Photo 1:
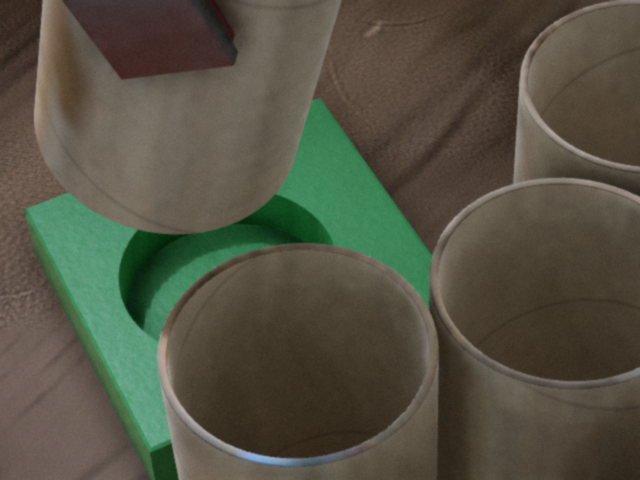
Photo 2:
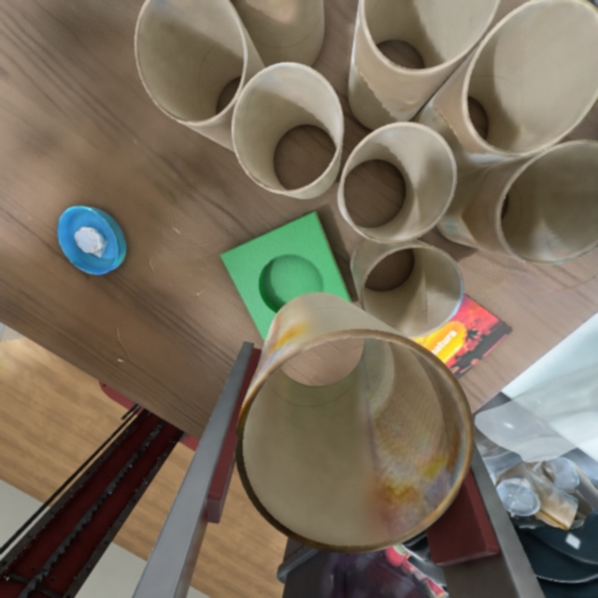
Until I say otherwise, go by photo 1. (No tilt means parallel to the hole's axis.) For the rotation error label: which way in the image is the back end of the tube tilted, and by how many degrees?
Right, 11°

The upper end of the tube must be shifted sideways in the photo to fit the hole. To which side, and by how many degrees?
Left, 11°

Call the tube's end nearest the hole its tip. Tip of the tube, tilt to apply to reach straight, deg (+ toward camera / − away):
10°

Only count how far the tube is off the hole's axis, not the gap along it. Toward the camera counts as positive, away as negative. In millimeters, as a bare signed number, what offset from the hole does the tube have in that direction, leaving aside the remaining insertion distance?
30.6

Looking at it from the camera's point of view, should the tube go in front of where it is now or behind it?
behind

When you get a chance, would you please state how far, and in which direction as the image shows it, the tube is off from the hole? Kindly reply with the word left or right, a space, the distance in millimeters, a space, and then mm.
left 10.1 mm
